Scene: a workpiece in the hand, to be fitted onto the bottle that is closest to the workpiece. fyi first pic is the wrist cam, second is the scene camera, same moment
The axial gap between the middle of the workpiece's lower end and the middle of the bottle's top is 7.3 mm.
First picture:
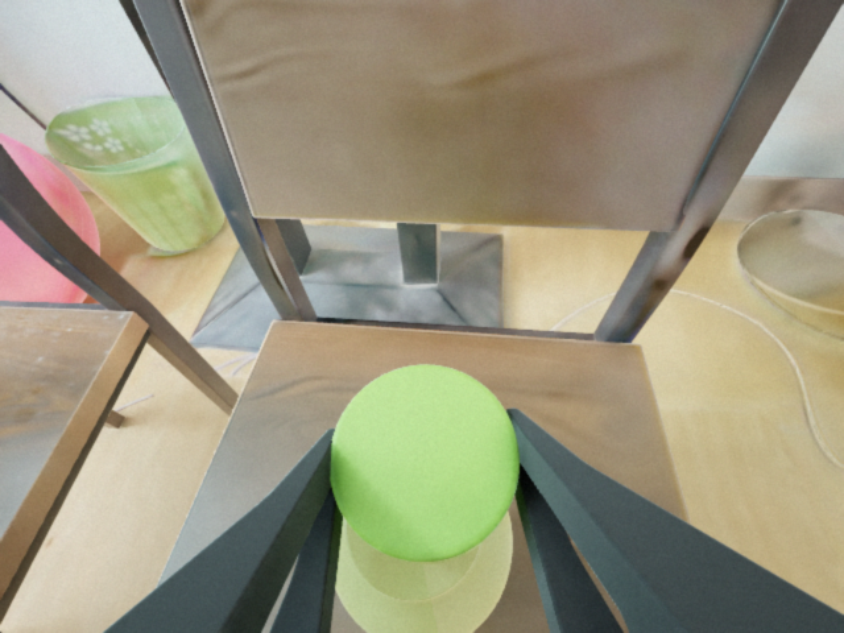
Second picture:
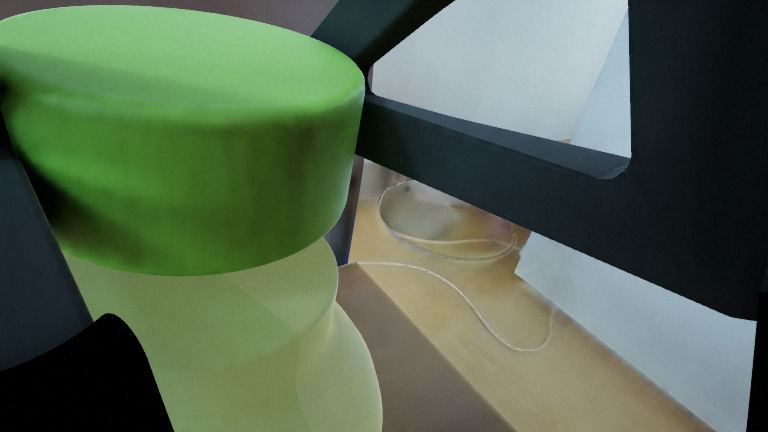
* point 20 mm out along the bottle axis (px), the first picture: (408, 502)
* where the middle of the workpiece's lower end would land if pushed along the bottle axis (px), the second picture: (204, 217)
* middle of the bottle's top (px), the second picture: (205, 261)
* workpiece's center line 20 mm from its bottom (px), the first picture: (423, 451)
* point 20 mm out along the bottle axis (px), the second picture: (201, 141)
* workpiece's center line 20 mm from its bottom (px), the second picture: (198, 60)

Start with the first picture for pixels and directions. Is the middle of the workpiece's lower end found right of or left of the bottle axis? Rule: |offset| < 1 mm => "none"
right

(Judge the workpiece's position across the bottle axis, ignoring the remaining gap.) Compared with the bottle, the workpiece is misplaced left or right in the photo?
Right

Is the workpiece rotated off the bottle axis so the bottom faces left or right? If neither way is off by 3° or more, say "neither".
neither
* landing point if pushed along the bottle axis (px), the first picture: (428, 474)

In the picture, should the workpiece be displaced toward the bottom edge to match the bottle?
Yes

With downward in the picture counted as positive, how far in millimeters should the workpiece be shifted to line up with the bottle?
+11.4 mm

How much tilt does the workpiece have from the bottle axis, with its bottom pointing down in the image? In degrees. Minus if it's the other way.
-2

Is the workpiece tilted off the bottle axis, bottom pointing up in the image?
yes
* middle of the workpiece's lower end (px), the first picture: (427, 468)
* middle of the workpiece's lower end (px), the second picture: (203, 181)
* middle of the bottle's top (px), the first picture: (413, 515)
